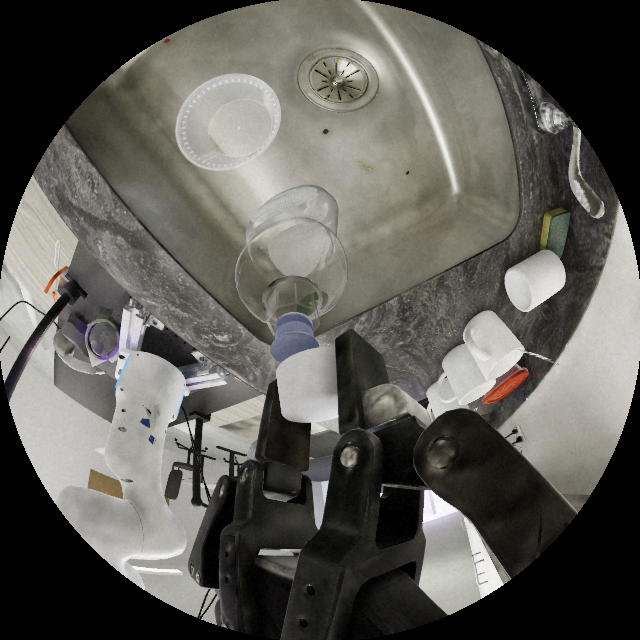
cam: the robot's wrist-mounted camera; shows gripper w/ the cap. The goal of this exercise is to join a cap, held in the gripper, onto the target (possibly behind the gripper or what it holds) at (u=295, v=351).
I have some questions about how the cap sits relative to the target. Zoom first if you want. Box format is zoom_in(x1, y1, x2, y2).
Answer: zoom_in(250, 300, 400, 450)
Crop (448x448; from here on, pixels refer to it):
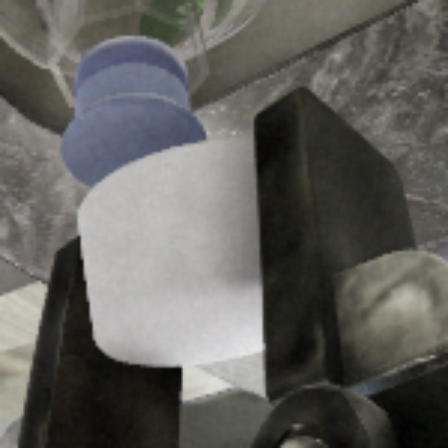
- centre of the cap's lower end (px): (198, 206)
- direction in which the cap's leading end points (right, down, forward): [-0.19, -0.75, 0.63]
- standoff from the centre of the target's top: 9 mm
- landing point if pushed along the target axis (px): (191, 155)
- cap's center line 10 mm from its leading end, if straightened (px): (207, 271)

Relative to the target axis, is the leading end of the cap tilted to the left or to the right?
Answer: left

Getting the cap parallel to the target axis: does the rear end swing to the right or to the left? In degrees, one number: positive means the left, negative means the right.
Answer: 4

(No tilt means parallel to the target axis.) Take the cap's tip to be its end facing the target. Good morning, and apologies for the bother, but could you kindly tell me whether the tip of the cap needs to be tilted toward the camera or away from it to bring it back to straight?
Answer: Away

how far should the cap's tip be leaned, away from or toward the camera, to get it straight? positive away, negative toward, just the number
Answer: +8°

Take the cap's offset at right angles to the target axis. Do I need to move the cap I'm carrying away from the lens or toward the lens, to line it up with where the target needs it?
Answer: I need to move it toward the lens.

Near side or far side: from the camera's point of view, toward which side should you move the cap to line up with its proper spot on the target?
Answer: Near side
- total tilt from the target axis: 9°
